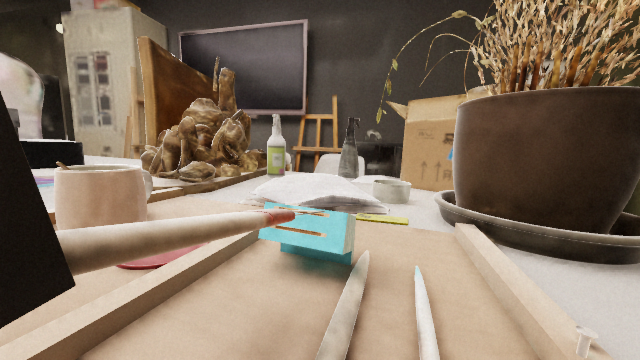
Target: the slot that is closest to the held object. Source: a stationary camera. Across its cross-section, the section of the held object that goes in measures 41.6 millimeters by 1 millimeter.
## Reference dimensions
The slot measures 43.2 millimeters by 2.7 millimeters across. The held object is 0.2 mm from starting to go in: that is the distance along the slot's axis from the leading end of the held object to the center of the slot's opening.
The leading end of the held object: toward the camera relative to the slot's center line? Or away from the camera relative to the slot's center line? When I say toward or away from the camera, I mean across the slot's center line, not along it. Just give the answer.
toward

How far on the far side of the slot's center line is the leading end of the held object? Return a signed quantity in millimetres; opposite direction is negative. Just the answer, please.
-2

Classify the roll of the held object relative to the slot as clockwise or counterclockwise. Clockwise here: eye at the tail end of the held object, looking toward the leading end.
counterclockwise

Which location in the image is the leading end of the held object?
[302, 210]

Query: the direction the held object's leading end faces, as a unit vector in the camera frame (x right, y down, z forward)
[0.29, 0.06, 0.95]

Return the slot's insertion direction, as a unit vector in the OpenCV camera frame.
[0.28, 0.21, 0.93]

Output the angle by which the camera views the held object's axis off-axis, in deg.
22

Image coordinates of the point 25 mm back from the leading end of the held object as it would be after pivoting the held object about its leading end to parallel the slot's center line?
[291, 207]

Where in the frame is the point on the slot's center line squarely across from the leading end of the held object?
[300, 211]

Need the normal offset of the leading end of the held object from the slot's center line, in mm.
2
